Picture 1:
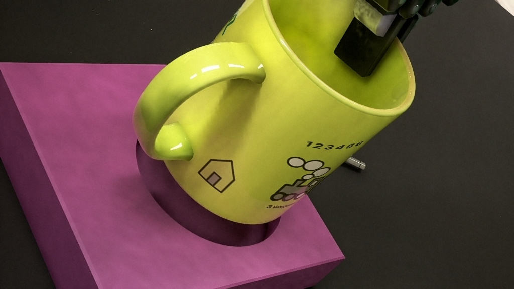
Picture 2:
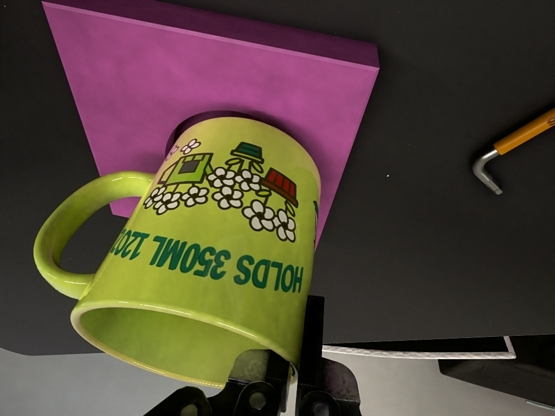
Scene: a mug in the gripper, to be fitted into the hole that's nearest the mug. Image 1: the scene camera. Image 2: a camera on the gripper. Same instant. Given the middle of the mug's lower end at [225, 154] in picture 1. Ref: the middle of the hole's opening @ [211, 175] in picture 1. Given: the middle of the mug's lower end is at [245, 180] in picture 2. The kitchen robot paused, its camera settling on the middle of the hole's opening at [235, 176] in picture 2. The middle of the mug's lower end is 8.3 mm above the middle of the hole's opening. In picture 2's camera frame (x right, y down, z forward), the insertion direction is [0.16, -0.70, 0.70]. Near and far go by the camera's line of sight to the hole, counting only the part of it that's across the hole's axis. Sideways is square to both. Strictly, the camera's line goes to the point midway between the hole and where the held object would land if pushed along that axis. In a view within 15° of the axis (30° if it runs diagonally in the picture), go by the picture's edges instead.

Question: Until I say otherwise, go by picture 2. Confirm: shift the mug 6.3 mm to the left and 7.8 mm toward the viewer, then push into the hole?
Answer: No. That move goes the wrong way. Tilt the mug's rear end 4° toward the viewer, pivoting on its leading end. Shift the mug 6.3 mm to the left and 7.8 mm away from the viewer. Then push it straight in.
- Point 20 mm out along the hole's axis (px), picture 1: [231, 151]
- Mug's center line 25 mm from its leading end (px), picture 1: [252, 127]
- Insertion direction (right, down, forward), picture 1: [-0.53, 0.61, 0.59]
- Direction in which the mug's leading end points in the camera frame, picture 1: [-0.56, 0.56, 0.61]
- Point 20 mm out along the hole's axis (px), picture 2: [226, 199]
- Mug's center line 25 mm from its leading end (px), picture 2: [234, 213]
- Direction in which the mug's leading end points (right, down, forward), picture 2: [0.17, -0.74, 0.65]
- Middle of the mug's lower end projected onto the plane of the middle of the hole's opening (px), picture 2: [249, 170]
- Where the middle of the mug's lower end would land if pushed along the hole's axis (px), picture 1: [217, 164]
